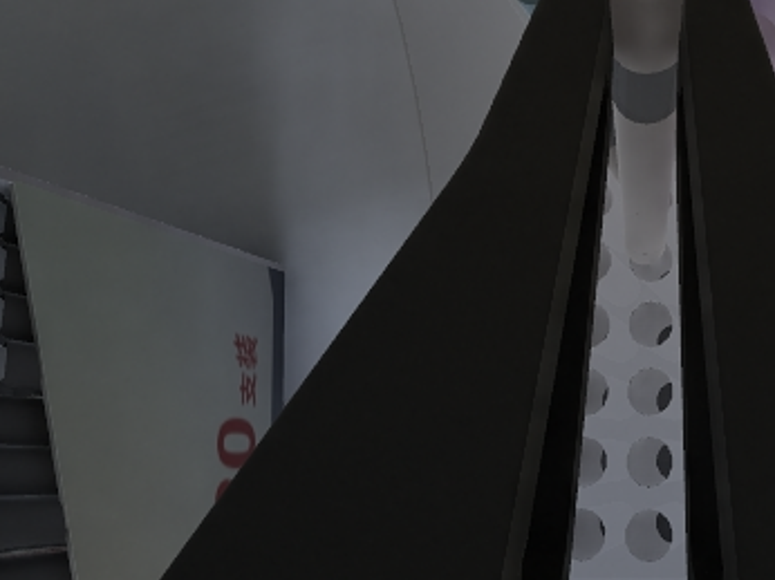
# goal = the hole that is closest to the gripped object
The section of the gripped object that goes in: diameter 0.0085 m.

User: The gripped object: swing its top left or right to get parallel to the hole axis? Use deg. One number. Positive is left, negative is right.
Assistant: 9

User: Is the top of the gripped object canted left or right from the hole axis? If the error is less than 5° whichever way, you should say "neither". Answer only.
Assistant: right

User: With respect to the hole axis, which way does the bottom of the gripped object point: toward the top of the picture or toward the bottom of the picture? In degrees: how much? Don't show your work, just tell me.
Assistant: down, 1°

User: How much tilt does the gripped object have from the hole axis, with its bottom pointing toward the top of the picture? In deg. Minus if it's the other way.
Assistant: -1

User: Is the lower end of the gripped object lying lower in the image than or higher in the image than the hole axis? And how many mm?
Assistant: higher, 2 mm

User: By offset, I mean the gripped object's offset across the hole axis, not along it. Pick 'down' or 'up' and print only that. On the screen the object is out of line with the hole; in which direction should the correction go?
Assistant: down

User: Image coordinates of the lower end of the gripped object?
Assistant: (644, 246)

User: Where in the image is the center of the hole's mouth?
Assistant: (650, 259)

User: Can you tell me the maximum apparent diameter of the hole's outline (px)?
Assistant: 45 px

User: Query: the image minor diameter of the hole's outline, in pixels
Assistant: 43 px

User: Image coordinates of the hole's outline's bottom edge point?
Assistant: (650, 282)

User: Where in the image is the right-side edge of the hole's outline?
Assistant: (673, 259)

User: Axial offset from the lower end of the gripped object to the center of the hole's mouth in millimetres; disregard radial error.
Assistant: Can't tell exactly from nearly end-on: roughly 0 to 24 mm. A side view would settle it.

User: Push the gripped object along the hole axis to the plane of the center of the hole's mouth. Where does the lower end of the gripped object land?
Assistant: (650, 252)

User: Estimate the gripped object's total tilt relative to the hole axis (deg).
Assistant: 9°
